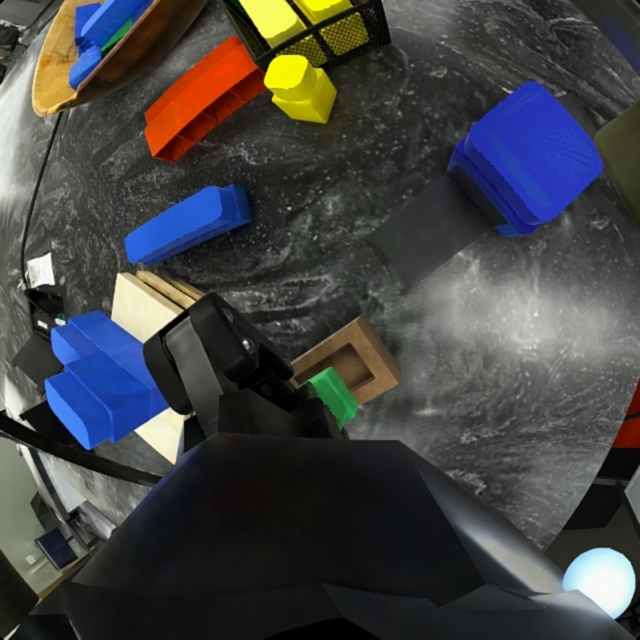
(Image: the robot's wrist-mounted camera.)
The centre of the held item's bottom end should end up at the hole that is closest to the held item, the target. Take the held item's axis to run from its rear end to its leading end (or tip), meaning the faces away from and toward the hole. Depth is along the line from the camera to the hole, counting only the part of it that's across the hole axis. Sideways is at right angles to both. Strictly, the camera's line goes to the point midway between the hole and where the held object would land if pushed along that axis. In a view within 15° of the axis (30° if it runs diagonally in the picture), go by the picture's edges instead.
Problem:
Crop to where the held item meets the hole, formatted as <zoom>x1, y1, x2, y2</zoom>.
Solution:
<zoom>210, 290, 410, 490</zoom>
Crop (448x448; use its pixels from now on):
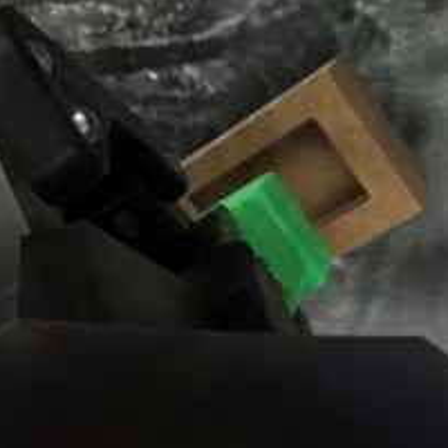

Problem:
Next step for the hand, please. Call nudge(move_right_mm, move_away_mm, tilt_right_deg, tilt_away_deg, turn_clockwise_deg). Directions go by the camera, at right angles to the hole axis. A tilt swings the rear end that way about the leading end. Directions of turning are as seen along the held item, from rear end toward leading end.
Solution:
nudge(0.5, -9.9, -2, 6, 0)
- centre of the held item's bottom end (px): (217, 264)
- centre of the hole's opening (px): (263, 205)
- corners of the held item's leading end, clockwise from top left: (112, 268), (272, 169), (334, 256), (170, 344)
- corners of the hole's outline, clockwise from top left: (166, 209), (312, 115), (371, 198), (220, 282)
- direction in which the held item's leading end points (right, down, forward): [0.22, -0.15, 0.96]
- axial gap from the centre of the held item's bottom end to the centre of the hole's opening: 29 mm
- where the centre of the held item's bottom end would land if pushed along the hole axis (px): (247, 225)
